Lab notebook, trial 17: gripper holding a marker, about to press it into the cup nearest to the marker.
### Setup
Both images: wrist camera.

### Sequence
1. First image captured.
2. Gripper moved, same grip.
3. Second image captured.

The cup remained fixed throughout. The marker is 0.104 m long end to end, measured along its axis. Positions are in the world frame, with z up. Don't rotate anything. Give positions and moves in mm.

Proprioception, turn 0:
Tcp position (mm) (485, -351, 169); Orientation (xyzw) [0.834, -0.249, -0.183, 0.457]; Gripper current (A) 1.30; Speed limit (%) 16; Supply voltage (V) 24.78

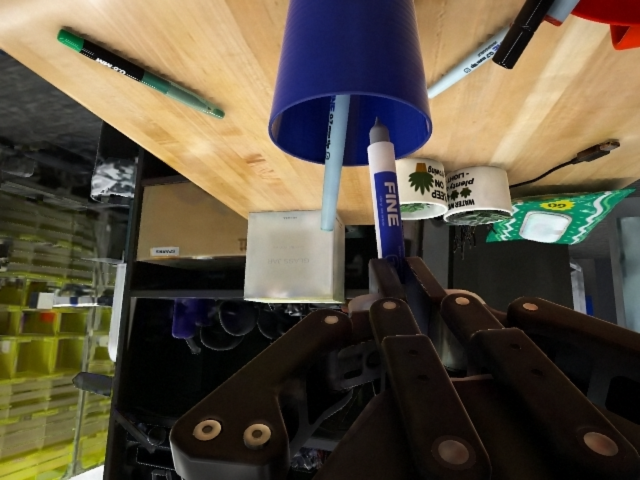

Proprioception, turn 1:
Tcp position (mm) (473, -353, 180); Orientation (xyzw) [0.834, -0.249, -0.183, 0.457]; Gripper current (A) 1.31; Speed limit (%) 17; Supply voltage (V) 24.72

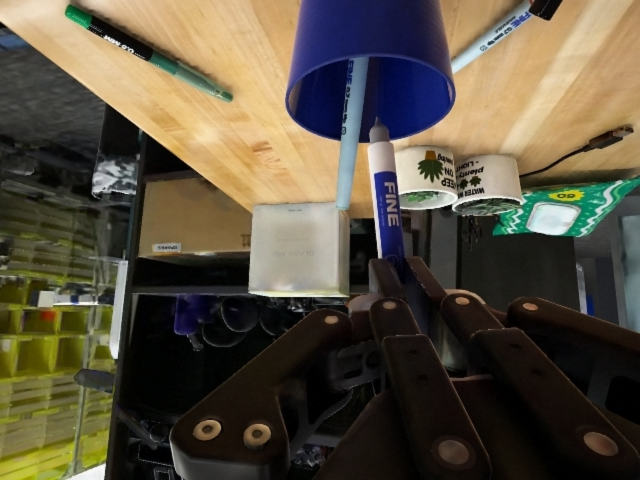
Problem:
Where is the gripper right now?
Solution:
(473, -353, 180)
